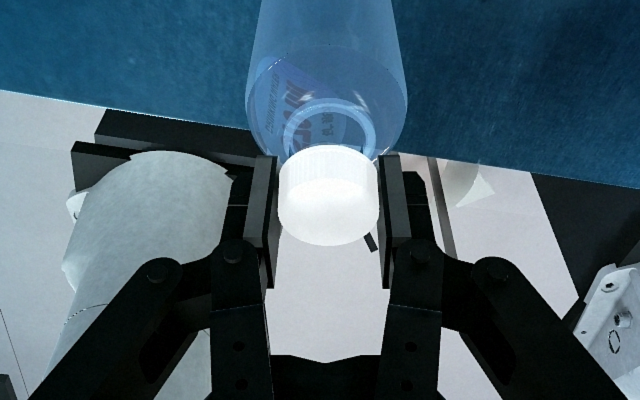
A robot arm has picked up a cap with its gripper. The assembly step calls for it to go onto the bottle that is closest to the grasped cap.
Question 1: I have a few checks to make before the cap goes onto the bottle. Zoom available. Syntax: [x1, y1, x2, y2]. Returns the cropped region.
[190, 40, 410, 260]
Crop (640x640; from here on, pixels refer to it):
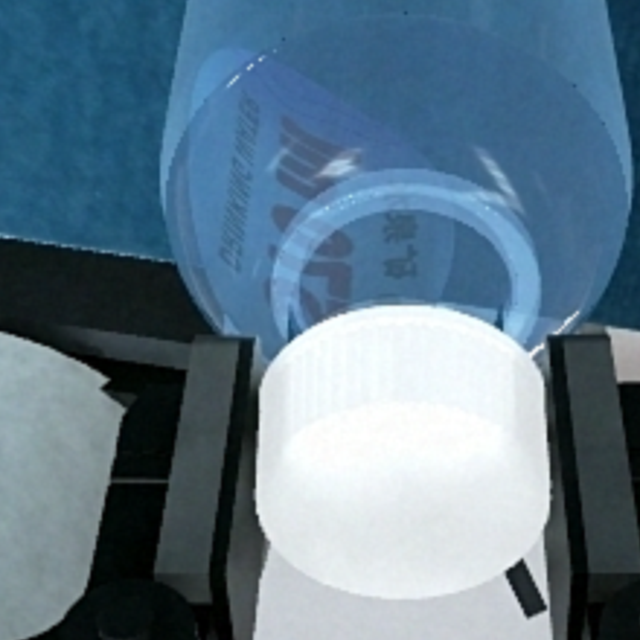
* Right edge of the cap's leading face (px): (547, 410)
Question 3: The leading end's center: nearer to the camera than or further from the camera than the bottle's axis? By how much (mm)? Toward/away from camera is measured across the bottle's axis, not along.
2.0 mm further
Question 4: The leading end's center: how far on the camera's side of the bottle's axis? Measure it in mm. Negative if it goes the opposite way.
-2.0
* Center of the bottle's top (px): (405, 299)
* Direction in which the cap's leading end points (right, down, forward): [0.01, -0.75, 0.67]
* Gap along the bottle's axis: 17.4 mm
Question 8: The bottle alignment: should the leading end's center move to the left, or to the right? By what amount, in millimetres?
0.4 mm right
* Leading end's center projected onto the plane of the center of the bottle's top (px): (402, 313)
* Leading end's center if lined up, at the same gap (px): (406, 396)
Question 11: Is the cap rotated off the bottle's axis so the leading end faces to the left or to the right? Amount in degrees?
0.2° left
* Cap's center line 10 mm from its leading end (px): (403, 478)
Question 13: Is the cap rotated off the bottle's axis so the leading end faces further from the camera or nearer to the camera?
Nearer
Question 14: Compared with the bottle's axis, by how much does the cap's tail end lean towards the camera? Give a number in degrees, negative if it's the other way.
-5.1
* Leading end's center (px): (402, 410)
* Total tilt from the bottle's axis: 5.1°
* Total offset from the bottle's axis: 2.1 mm
